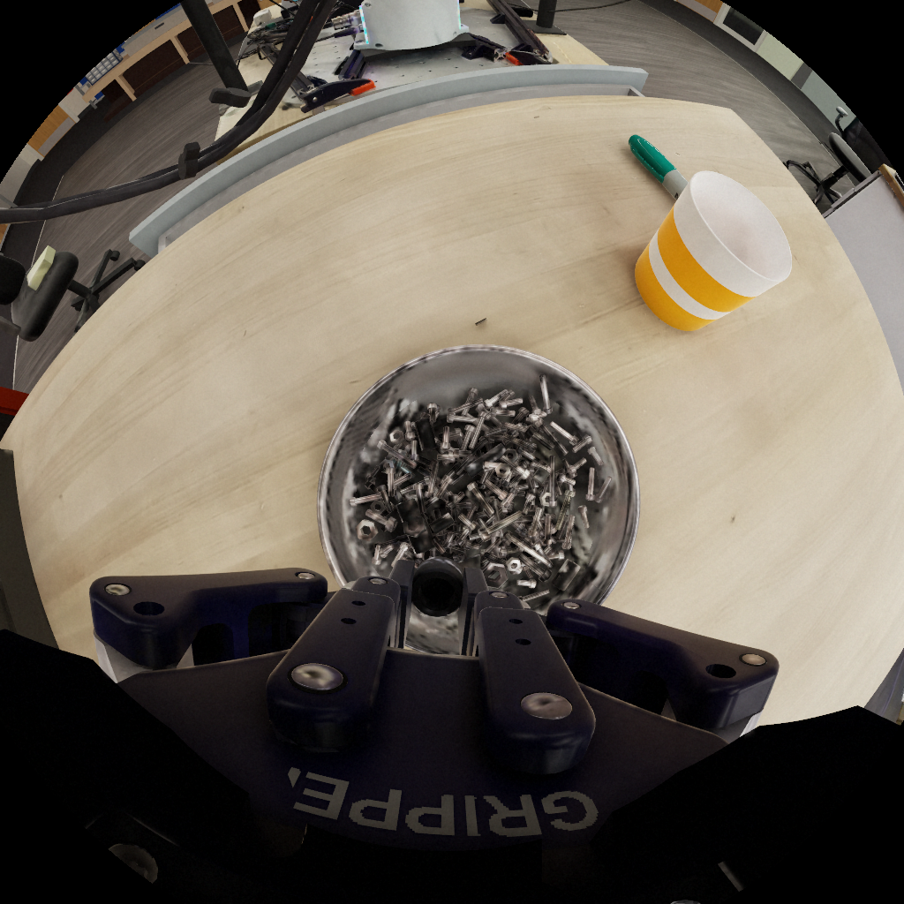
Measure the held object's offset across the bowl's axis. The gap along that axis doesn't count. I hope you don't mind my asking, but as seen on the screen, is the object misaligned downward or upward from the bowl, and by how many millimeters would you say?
Downward, 29 mm
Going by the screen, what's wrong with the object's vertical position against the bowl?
It's low
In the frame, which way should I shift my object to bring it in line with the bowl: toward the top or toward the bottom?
top
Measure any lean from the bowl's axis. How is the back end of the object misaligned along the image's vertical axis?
Tilted down
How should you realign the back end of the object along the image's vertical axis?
Tilt it up
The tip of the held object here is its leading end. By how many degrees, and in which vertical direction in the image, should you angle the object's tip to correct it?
4° down
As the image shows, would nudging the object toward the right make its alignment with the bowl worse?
No
